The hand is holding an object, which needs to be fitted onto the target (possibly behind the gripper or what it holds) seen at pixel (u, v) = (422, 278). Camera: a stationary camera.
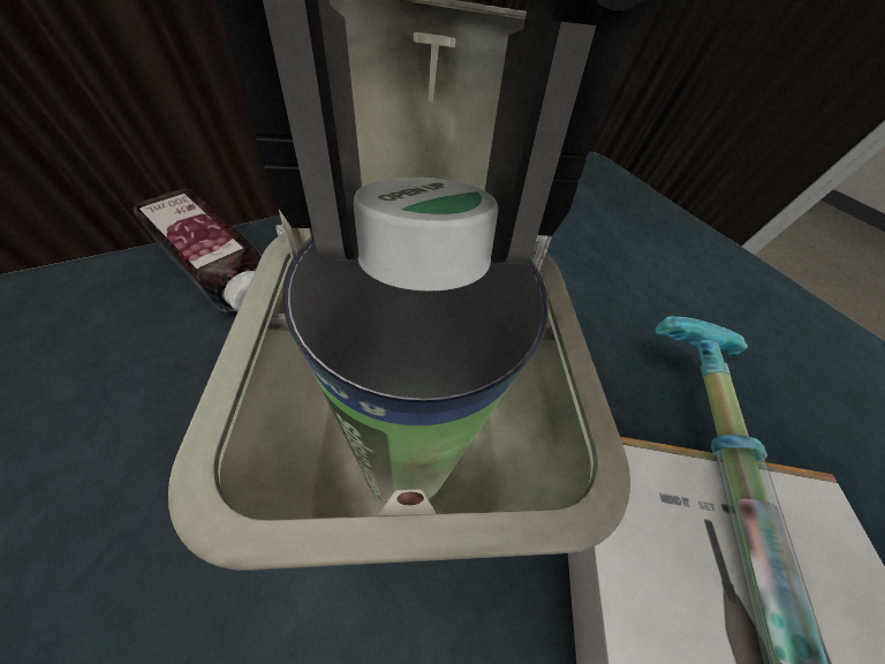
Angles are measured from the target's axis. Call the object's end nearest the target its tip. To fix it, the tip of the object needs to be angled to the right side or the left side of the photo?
It needs to be angled to the left side.
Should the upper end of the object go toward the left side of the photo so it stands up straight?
No
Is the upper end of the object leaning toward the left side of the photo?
Yes
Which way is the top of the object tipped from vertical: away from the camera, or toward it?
away
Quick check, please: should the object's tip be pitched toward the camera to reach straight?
No
